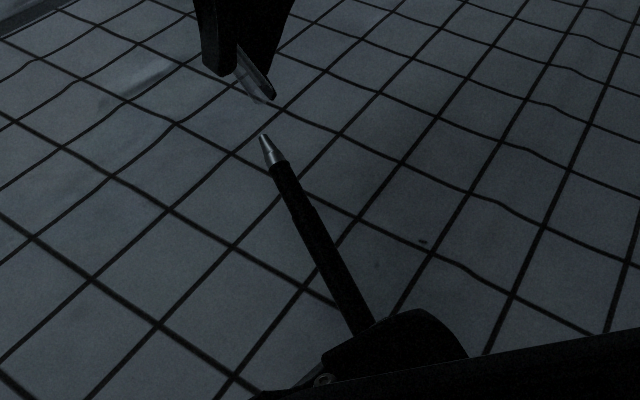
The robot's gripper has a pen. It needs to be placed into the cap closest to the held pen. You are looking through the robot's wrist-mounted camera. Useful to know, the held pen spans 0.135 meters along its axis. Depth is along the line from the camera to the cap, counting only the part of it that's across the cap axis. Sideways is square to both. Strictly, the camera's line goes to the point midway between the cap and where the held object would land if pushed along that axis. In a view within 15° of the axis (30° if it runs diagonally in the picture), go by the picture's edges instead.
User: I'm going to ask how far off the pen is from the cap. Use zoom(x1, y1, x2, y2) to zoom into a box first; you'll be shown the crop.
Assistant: zoom(150, 60, 300, 210)
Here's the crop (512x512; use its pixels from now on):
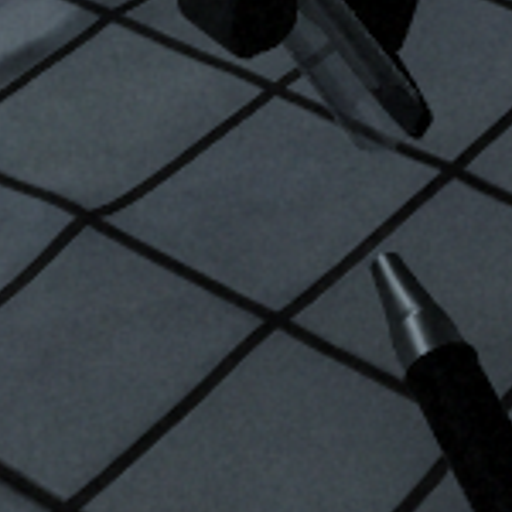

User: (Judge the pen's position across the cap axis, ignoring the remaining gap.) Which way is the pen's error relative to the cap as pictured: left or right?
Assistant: Left
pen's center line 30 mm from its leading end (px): [496, 472]
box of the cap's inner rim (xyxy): [350, 85, 418, 149]
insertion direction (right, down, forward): [-0.48, -0.66, 0.58]
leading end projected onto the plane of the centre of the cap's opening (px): [313, 160]
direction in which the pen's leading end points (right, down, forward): [-0.44, -0.80, 0.40]
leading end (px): [383, 260]
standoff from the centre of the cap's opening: 20 mm
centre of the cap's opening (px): [384, 118]

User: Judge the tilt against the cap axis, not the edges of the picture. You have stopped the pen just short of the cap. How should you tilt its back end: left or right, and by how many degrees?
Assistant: Right, 6°

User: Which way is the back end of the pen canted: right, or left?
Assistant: It's canted left.

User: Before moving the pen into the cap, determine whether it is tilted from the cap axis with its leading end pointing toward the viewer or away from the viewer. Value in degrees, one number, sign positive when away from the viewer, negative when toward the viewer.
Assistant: -12

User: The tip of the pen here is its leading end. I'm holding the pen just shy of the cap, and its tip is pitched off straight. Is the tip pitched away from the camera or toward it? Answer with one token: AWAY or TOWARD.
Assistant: TOWARD
